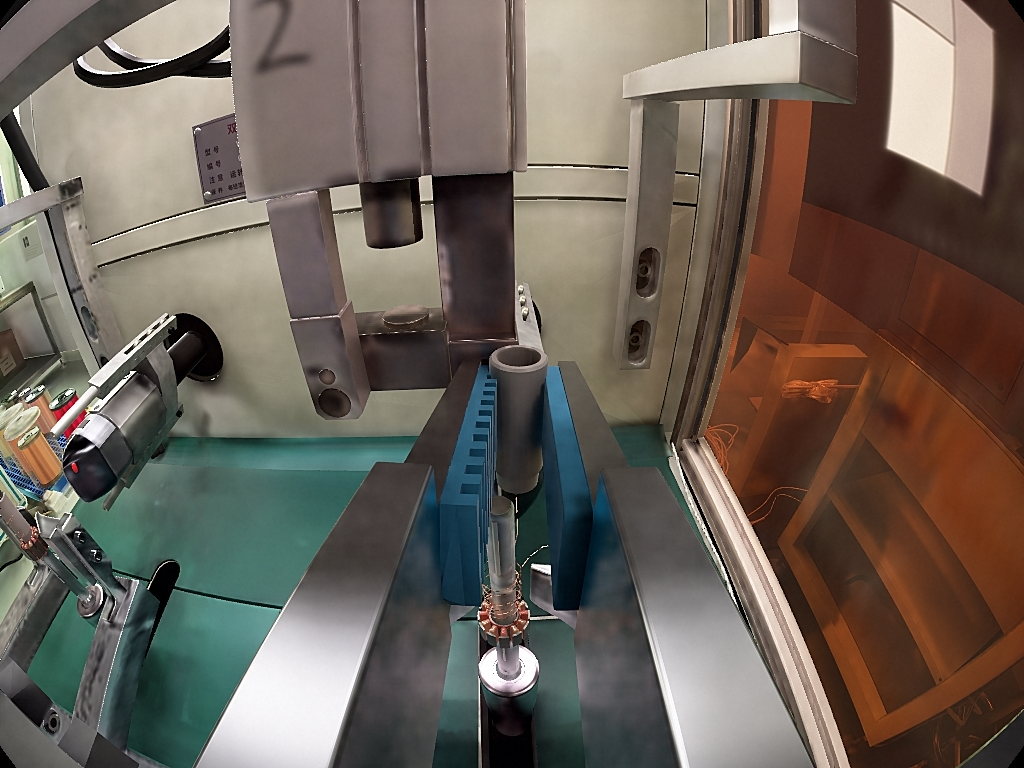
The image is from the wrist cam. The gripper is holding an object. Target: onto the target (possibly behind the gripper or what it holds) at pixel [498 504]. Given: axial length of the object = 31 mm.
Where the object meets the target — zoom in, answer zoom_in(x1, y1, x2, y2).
zoom_in(420, 380, 620, 580)
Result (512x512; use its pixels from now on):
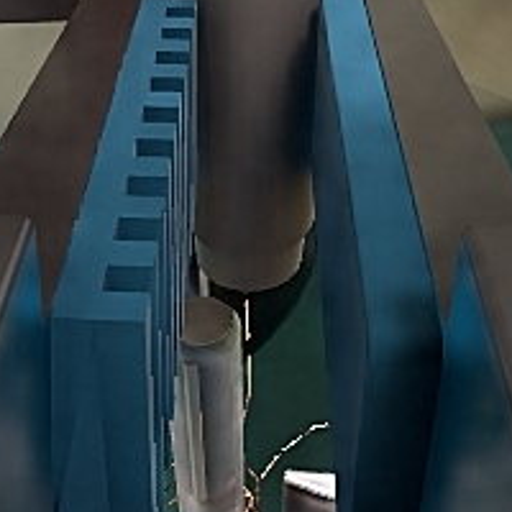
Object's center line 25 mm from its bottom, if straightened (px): (246, 18)
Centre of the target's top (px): (200, 319)
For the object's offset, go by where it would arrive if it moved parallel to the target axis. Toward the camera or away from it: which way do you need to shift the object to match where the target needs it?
Toward
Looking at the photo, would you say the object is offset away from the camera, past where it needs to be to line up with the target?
Yes
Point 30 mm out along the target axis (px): (185, 53)
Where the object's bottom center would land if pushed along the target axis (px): (249, 306)
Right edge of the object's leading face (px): (302, 253)
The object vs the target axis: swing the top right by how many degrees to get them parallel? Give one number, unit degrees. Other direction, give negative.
-1.1
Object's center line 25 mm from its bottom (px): (251, 5)
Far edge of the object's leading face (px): (246, 220)
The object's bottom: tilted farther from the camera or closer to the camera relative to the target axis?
Closer
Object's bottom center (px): (249, 254)
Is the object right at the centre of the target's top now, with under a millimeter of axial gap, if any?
No
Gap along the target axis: 7 mm
